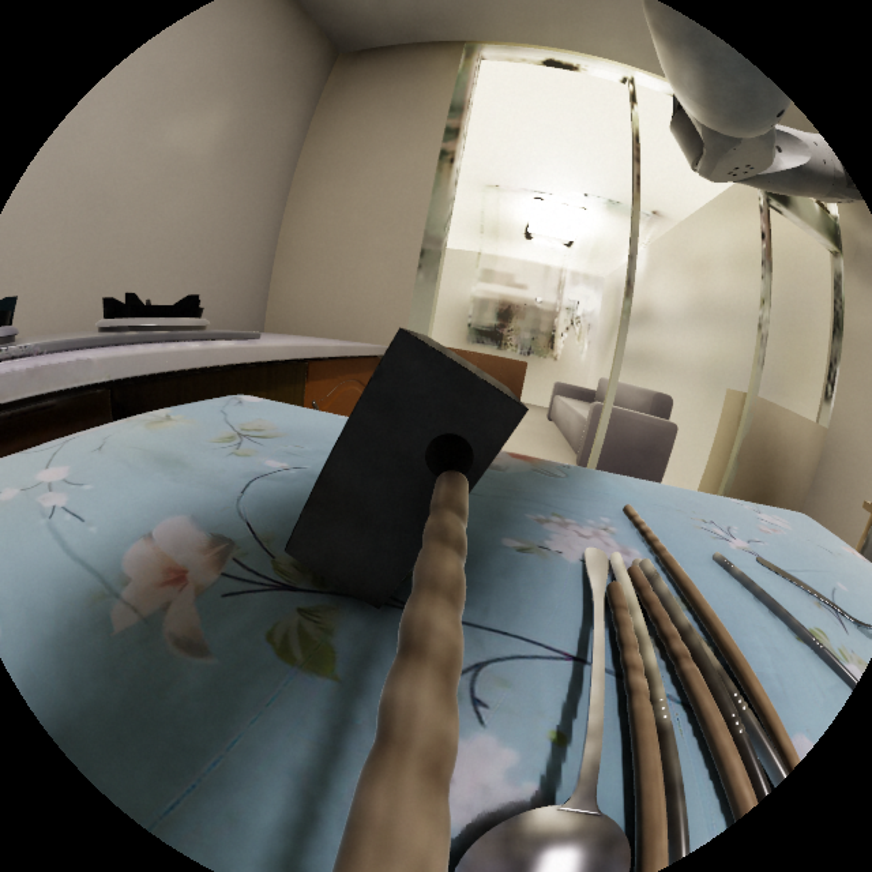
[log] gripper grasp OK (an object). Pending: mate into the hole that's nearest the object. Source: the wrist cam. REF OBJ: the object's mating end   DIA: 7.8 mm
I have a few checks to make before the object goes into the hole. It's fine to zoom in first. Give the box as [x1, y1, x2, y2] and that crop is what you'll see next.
[390, 380, 530, 520]
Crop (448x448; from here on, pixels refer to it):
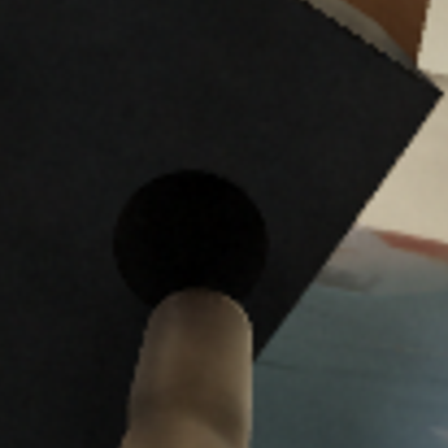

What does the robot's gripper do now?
Move the object 2 mm left and 3 mm to the near side. Then push it straight in.
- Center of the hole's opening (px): (190,245)
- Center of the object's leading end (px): (199,332)
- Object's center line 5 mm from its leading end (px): (195,361)
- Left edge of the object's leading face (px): (147,324)
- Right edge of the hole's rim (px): (267,259)
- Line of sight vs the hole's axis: 18.6°
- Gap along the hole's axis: 12 mm
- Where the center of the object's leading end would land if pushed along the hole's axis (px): (207,278)
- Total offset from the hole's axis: 3 mm
